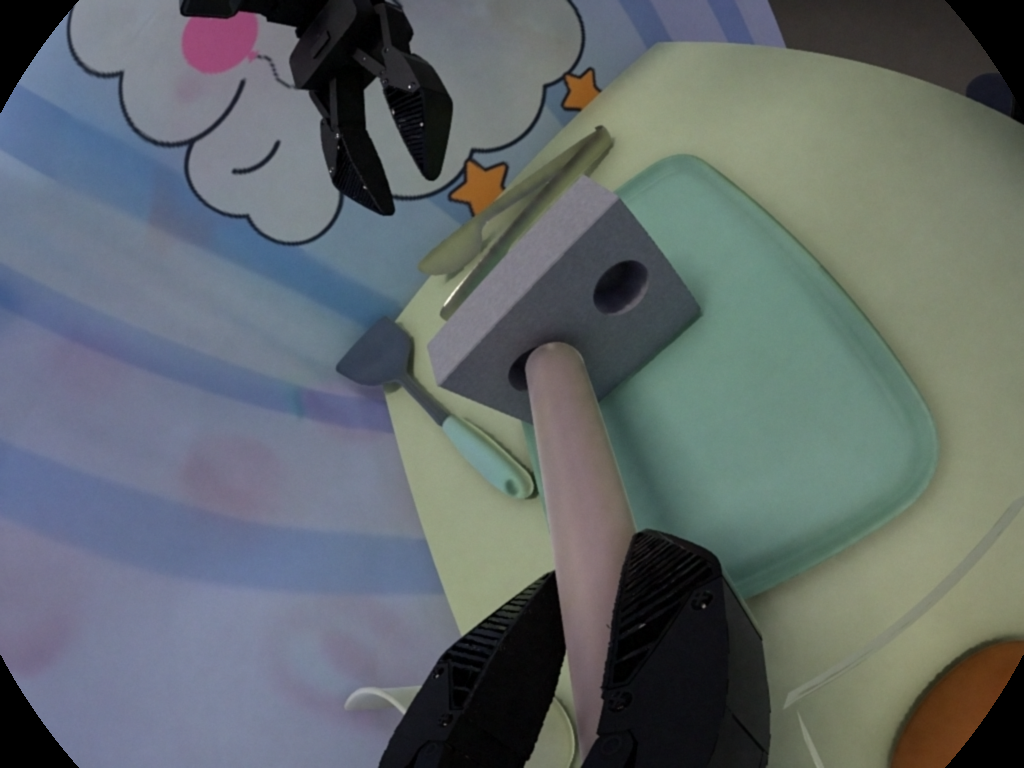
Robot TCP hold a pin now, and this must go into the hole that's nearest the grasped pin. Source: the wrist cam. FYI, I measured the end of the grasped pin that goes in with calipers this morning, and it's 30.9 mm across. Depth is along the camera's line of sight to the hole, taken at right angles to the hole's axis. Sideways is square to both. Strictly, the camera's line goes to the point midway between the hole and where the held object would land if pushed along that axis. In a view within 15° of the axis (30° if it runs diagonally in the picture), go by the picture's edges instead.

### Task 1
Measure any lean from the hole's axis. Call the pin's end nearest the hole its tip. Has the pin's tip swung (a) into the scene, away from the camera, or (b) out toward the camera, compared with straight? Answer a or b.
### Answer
a
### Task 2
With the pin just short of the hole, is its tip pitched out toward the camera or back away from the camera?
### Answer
Back away from the camera
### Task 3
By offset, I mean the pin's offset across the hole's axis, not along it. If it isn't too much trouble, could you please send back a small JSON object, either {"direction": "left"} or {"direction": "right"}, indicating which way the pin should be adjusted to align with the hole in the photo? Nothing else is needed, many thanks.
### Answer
{"direction": "left"}
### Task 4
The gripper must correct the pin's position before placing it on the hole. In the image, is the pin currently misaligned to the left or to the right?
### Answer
To the right
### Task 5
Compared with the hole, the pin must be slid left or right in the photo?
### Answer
Left
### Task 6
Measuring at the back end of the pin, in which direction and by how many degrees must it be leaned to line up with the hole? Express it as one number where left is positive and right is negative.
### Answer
-10°
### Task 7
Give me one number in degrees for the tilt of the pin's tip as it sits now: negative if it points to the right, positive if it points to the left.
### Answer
-10°
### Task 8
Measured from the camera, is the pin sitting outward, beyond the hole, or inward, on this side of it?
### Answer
Inward
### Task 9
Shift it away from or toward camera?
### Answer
Away
